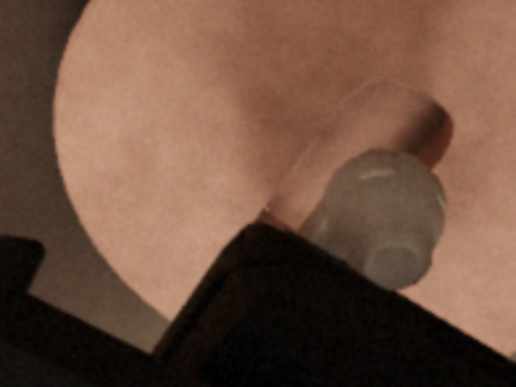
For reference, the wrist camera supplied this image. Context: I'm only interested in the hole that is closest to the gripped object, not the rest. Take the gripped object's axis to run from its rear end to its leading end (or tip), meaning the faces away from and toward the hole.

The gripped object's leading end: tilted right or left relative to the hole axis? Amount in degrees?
left, 10°

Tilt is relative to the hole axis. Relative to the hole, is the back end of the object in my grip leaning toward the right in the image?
Yes

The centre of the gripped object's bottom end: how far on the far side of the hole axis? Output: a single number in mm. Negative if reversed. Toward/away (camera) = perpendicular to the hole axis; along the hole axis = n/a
0.1
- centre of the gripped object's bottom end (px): (335, 248)
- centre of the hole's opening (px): (348, 182)
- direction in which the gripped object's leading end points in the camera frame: [-0.11, -0.64, 0.76]

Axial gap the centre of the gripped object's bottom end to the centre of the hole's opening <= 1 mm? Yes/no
no
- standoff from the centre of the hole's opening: 19.2 mm
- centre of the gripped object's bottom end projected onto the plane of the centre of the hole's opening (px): (347, 182)
